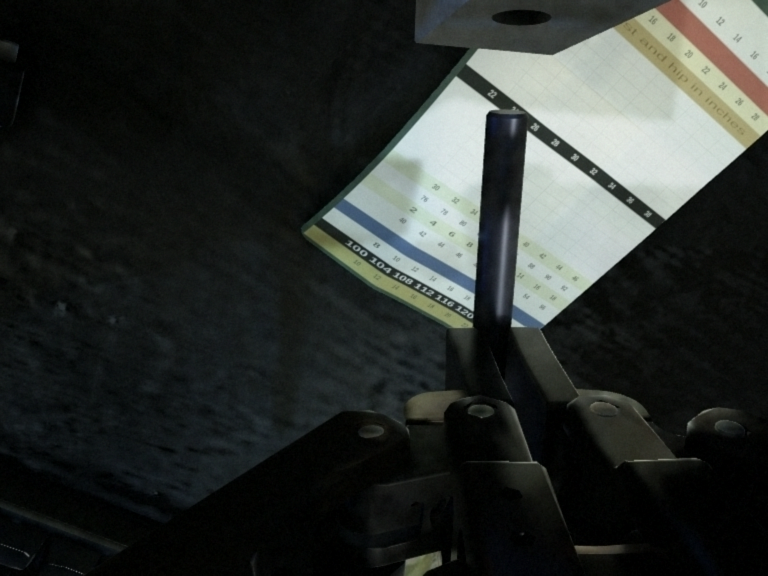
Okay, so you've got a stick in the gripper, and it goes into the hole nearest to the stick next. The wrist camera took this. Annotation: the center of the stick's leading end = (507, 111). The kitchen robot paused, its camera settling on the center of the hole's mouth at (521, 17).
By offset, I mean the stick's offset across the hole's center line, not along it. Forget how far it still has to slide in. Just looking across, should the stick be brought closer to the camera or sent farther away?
closer

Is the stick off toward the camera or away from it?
away

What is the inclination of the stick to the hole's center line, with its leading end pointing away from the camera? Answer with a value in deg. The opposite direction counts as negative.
-15

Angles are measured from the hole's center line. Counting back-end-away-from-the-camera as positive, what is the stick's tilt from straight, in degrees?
15 degrees

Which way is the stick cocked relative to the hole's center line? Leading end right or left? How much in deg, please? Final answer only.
Right, 1°
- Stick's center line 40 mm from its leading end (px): (493, 302)
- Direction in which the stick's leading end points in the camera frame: [0.02, -0.94, -0.34]
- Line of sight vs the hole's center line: 76°
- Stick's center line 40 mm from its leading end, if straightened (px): (497, 314)
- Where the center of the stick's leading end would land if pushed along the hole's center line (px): (511, 29)
